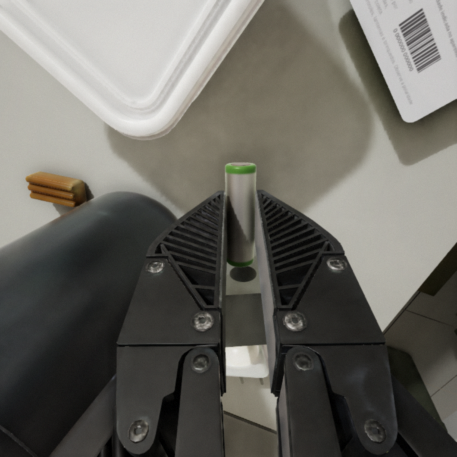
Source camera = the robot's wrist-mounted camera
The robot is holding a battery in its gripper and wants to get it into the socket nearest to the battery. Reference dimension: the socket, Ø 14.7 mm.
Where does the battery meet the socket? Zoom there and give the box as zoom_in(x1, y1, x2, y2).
zoom_in(120, 140, 310, 330)
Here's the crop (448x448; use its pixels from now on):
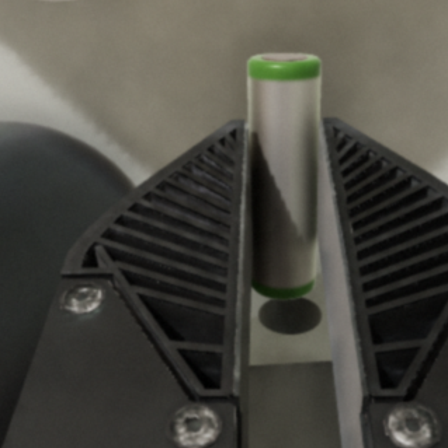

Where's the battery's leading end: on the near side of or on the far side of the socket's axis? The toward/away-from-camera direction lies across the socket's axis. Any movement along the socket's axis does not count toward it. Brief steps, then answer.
Leading end at [282, 290], socket at [289, 314]
Gap along the axis ≈ 10.1 mm
Pushed straight in, it lands at [282, 327]
Its miss has a component of 12.8 px to the near side
Scale that way ≈ 2.7 px/mm
Offset = 12.8 / 2.7 = 4.7 mm
Final answer: Near side

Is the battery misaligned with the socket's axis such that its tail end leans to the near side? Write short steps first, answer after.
If it were straight, the battery would be seen about 55° from end-on
It's seen about 61° from end-on
Its tail end leans 61 - 55 = 6° to the far side, so its leading end points to the near side
Final answer: No
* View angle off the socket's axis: 53°
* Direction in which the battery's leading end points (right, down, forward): [0.01, 0.93, 0.37]
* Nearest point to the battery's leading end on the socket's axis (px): [290, 278]
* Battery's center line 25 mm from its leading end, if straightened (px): [282, 187]
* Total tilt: 6°
